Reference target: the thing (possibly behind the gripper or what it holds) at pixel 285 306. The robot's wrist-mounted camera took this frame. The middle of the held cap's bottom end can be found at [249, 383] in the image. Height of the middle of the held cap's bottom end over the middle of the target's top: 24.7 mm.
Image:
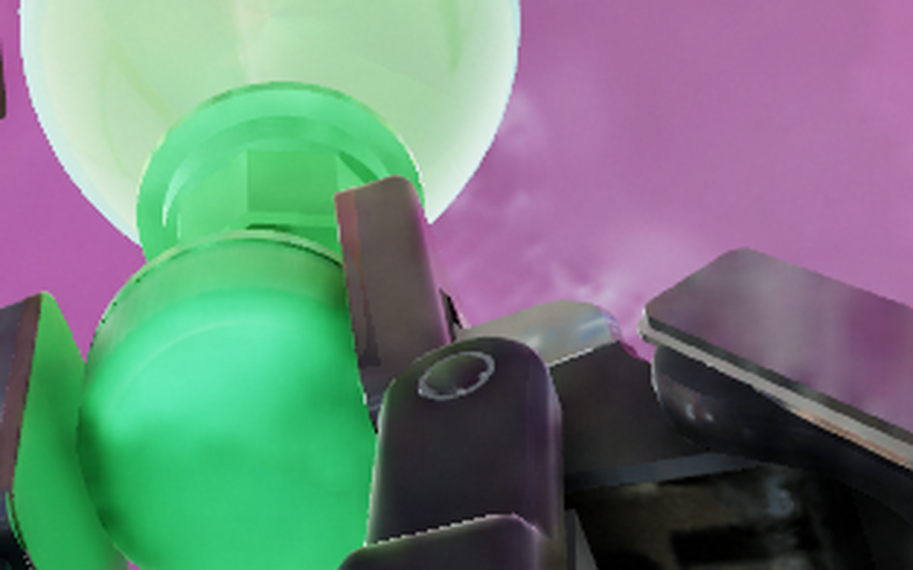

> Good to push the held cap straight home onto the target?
No. Tilt the held cap's rear end 14° farther from the camera, pivoting on its leading end. Shift the held cap 3.8 mm right and 8.8 mm farther from the camera. Then guide it straight on.
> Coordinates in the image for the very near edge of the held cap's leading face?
[243, 228]
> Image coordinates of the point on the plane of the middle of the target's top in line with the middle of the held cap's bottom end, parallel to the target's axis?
[246, 236]
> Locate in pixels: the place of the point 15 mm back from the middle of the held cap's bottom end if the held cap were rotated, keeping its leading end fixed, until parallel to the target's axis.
[251, 490]
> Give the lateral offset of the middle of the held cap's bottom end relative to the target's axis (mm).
9.6 mm
